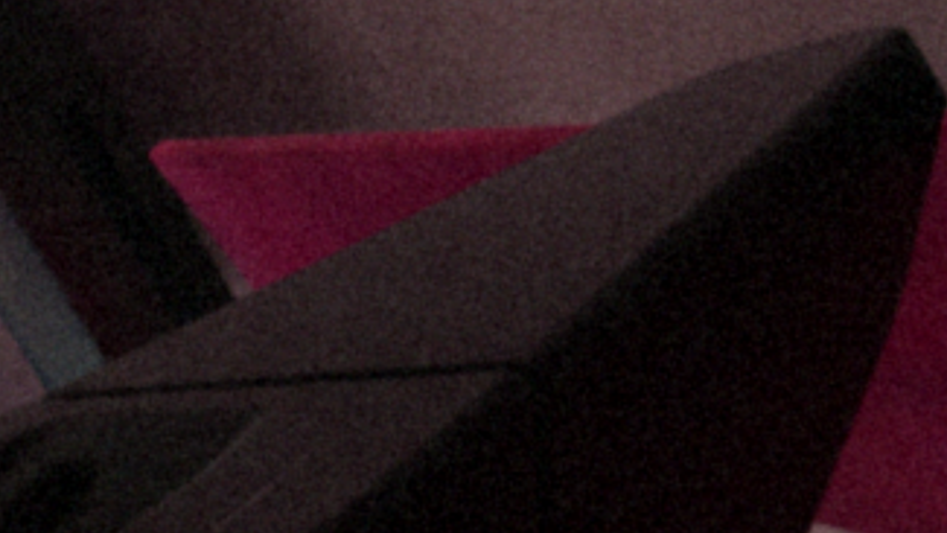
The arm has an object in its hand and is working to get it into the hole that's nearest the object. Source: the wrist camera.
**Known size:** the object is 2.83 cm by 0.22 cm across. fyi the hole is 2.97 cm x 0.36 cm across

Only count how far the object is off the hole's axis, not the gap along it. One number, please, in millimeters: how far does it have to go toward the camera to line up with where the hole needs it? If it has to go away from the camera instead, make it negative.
+3.0 mm
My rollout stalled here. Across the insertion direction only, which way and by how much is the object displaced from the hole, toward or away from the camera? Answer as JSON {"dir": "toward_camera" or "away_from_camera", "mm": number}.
{"dir": "away_from_camera", "mm": 3.0}
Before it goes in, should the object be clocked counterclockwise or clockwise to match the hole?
clockwise
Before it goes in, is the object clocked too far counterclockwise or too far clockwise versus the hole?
counterclockwise
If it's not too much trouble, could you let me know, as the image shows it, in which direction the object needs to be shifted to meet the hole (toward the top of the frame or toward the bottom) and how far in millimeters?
Toward the top of the frame, 1.7 mm
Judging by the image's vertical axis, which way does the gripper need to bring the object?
Up
